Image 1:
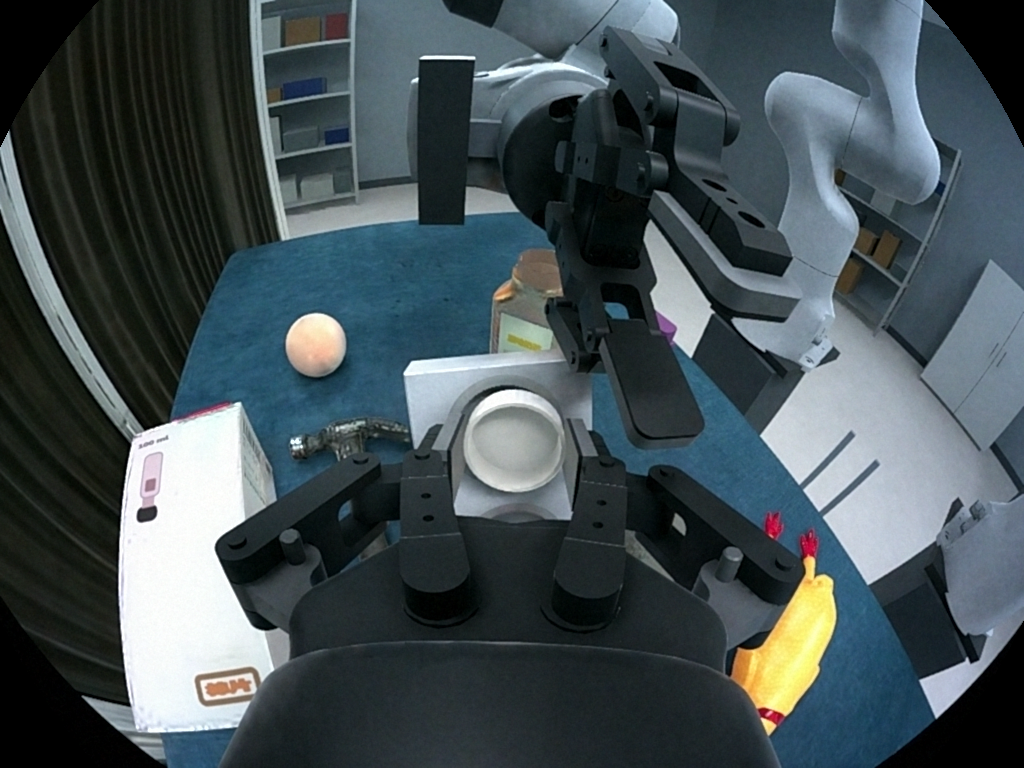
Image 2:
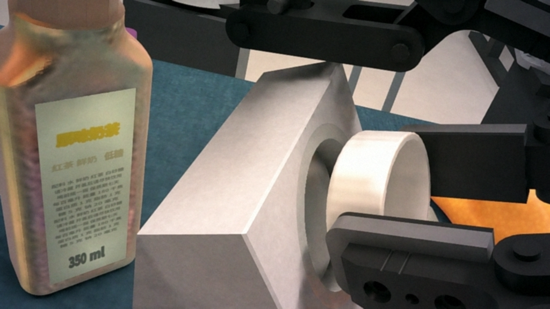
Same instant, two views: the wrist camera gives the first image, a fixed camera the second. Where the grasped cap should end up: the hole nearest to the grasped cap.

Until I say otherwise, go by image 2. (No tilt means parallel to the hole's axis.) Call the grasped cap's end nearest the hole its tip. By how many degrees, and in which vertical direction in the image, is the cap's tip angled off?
9° up

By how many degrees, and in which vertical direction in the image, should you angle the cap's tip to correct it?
9° down

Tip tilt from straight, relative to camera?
5° away from the camera.

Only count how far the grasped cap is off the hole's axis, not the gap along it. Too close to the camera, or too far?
Too far.

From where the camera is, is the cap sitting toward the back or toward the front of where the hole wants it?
back

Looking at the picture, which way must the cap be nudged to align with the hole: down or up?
Down

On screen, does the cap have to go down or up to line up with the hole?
Down
